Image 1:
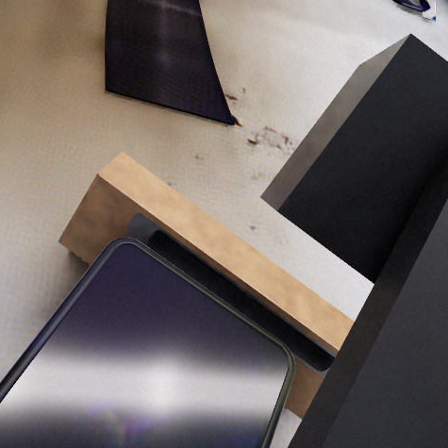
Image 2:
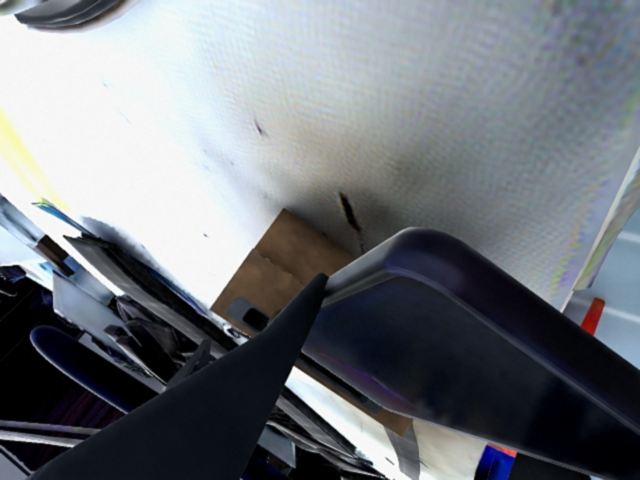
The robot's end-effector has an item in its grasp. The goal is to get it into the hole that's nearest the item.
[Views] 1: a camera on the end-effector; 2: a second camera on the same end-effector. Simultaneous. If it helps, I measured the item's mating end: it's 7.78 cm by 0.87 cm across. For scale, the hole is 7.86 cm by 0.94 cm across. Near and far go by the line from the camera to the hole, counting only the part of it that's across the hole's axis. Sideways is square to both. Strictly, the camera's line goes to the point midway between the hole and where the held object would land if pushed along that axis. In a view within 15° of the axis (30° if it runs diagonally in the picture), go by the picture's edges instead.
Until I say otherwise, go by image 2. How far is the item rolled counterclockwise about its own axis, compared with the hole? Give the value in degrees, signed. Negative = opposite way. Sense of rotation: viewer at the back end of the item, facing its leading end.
-0.8
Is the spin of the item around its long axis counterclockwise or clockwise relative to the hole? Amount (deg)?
clockwise, 0.8°
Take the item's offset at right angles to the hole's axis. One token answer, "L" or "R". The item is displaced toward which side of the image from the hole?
R
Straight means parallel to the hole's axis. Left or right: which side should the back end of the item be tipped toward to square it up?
Left
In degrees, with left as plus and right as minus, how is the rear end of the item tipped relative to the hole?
-5.6°
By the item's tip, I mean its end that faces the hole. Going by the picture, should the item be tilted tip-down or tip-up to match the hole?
tip-up
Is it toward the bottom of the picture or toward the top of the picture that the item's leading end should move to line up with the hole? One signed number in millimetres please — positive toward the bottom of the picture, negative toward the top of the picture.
-2.6
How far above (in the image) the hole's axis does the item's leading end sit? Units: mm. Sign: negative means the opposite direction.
-2.6
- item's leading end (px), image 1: (208, 295)
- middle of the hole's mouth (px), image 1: (240, 301)
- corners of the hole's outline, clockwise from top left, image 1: (156, 227), (338, 359), (321, 373), (144, 244)
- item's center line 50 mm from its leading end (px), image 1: (140, 421)
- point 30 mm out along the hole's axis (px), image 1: (214, 360)
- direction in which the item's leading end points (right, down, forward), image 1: [0.37, -0.58, 0.73]
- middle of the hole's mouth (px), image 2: (308, 355)
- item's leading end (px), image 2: (330, 361)
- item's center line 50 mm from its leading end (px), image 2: (364, 363)
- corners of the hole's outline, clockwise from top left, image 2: (251, 305), (374, 389), (364, 404), (240, 321)
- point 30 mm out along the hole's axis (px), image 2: (317, 370)
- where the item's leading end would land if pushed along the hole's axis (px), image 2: (329, 360)
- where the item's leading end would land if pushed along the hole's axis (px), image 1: (210, 291)
